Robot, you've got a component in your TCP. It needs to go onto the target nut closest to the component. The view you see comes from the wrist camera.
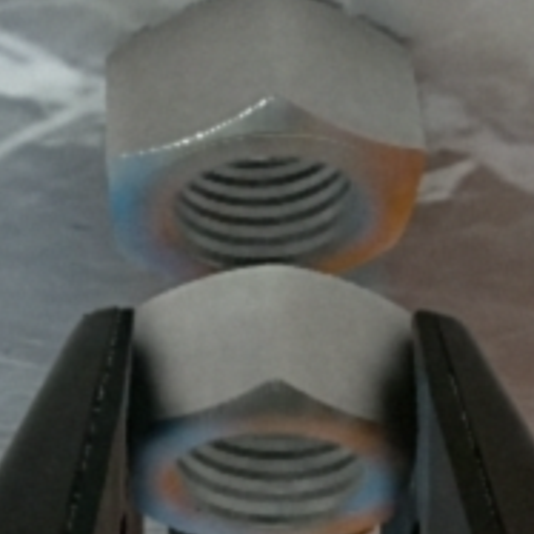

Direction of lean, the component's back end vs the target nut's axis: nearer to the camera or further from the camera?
nearer
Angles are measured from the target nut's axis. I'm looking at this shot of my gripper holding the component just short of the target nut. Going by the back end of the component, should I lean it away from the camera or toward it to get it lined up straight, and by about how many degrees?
Away from the camera, 9°
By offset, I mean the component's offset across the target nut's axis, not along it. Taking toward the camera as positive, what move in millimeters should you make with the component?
7.8 mm
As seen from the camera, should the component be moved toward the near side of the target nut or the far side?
near
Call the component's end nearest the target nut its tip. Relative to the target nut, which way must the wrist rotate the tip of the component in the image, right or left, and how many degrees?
Left, 4 degrees
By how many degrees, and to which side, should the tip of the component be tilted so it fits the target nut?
4° to the left
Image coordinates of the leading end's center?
[270, 353]
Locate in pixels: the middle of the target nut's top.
[264, 221]
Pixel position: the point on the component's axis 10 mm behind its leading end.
[270, 461]
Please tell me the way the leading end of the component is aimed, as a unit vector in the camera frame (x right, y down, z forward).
[0.01, -0.84, 0.54]
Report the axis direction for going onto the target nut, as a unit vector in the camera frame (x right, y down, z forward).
[-0.07, -0.91, 0.40]
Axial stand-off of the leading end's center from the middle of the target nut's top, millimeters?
7.8 mm
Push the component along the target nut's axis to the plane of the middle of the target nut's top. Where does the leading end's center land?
[263, 270]
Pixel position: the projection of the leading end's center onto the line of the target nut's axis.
[272, 309]
